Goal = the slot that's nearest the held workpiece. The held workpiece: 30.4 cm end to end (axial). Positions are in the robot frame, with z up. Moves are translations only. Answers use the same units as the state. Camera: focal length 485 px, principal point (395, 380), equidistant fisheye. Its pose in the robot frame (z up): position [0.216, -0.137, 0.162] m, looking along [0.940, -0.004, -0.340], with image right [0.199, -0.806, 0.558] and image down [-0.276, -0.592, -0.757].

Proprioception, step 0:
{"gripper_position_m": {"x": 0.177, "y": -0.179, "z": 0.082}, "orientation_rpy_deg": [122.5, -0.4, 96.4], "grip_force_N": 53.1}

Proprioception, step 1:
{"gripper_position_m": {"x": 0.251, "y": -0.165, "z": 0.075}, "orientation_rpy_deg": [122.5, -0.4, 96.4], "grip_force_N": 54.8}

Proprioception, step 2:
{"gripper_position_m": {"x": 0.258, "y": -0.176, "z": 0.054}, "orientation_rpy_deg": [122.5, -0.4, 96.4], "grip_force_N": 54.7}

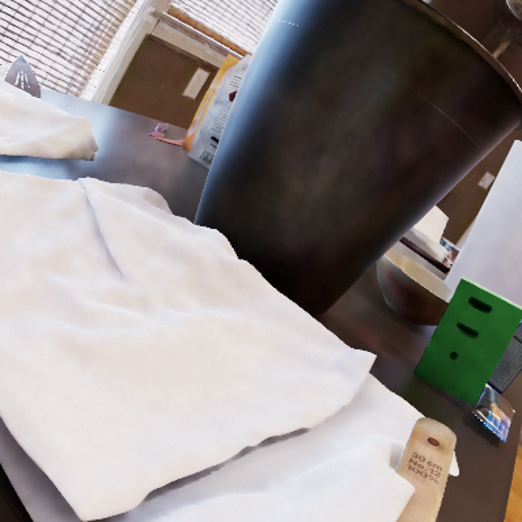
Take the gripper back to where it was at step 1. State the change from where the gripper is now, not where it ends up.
{"x": -0.007, "y": 0.011, "z": 0.021}
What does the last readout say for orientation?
[122.5, -0.4, 96.4]
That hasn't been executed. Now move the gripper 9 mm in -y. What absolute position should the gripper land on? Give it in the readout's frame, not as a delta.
{"x": 0.258, "y": -0.185, "z": 0.054}
